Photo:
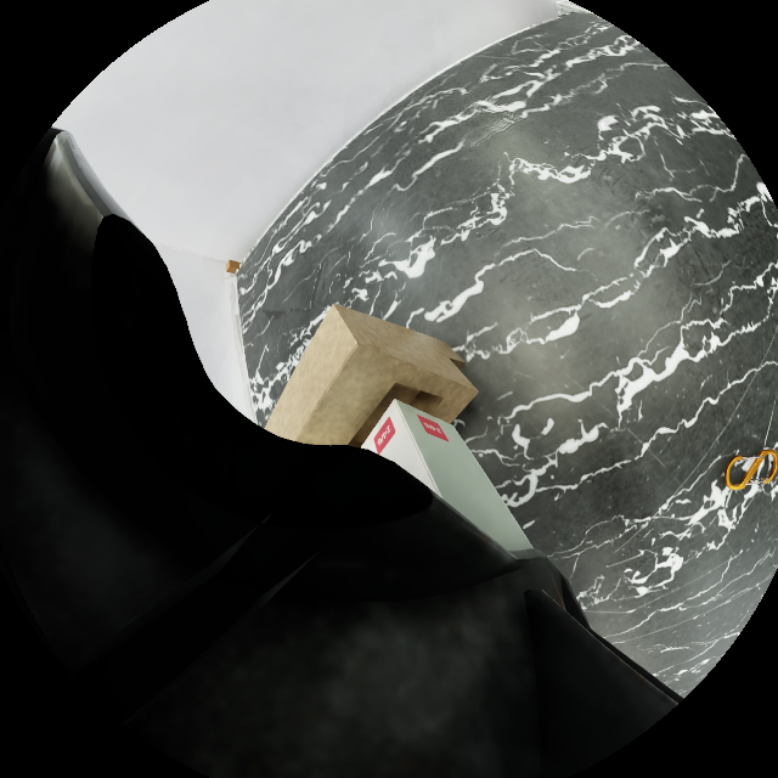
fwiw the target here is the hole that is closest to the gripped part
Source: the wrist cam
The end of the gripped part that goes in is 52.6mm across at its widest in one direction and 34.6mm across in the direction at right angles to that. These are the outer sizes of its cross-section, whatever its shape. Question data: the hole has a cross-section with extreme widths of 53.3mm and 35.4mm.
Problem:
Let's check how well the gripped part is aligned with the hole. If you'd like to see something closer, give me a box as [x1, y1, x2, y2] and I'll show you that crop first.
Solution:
[270, 330, 460, 520]
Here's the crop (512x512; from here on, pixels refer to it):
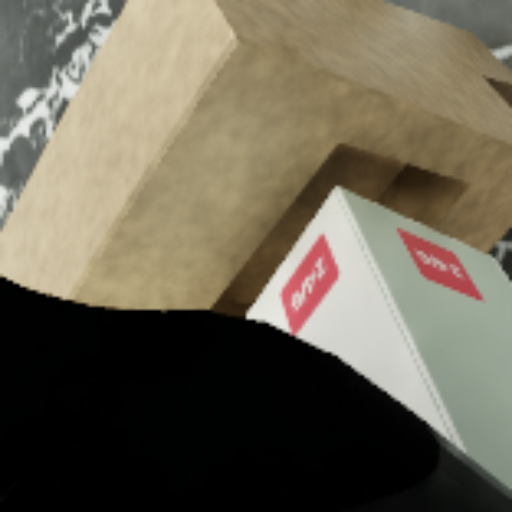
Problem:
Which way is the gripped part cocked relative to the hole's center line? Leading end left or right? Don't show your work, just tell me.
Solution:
Right
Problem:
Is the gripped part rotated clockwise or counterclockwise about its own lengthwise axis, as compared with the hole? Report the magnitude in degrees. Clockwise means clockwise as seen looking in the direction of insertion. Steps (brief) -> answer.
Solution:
Across its leading end, its midline runs from [260, 432] to [421, 222]
Matched to the hole, that would run from [260, 433] to [420, 222]
So it's rolled about 0°
=> 0°
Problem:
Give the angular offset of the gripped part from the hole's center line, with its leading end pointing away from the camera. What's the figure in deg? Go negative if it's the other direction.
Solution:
+18
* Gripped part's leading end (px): [334, 337]
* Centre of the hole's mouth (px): [324, 269]
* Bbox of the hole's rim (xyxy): [176, 141, 471, 361]
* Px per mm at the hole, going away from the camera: 3.0
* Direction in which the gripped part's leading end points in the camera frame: [-0.22, -0.46, 0.86]
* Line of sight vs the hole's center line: 56°
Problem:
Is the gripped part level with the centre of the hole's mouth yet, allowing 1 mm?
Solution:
No
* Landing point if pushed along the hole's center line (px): [303, 279]
